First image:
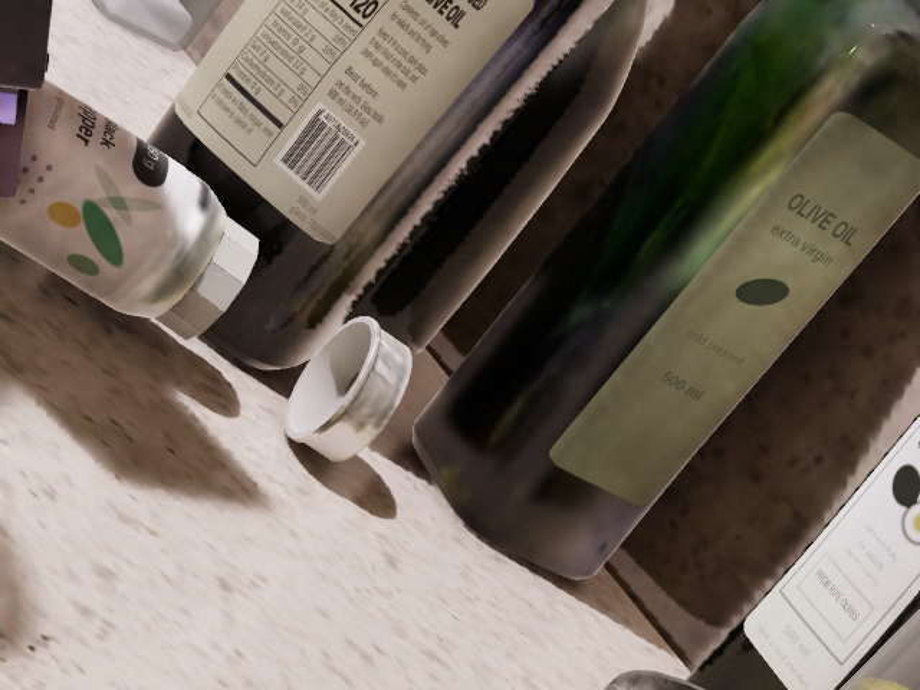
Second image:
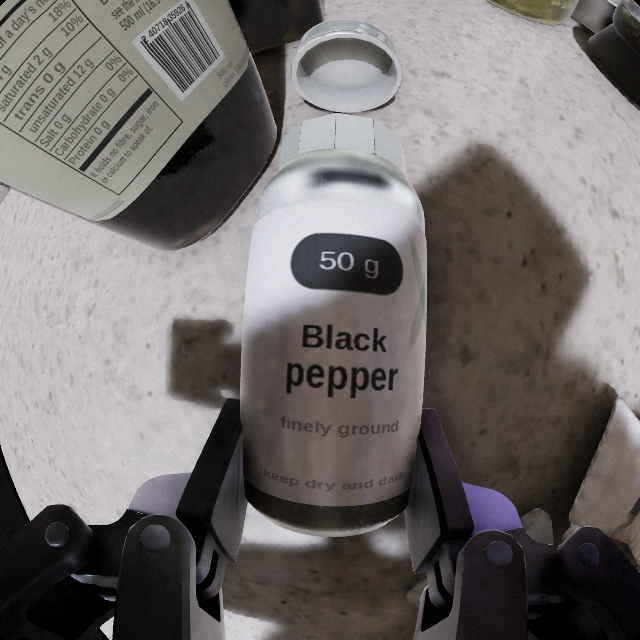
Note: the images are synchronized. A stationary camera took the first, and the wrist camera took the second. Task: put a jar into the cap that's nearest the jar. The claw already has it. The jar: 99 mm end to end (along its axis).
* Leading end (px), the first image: (218, 287)
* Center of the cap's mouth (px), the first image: (330, 377)
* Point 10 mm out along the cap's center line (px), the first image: (304, 359)
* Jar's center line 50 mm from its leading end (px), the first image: (81, 188)
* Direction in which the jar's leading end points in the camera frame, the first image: [0.75, 0.55, 0.37]
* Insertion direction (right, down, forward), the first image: [0.74, 0.54, 0.40]
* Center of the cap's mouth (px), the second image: (346, 76)
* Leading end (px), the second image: (342, 156)
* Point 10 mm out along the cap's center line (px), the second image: (347, 91)
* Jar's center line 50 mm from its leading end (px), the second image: (336, 322)
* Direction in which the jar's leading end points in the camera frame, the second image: [0.06, -0.99, 0.14]
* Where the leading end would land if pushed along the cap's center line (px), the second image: (341, 72)
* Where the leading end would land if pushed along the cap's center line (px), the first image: (334, 369)
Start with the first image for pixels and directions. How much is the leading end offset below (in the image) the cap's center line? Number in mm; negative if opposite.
-2.7
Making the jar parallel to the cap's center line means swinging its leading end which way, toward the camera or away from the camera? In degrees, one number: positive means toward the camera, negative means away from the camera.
-1
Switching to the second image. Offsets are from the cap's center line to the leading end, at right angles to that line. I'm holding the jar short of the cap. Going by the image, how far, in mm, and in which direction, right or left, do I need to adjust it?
1.9 mm, right
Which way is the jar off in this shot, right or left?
It's off to the left.
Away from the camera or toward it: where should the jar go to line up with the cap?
Away from it
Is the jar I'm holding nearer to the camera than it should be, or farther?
It's nearer than it should be.
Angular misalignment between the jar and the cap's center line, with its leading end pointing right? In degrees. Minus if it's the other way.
+1
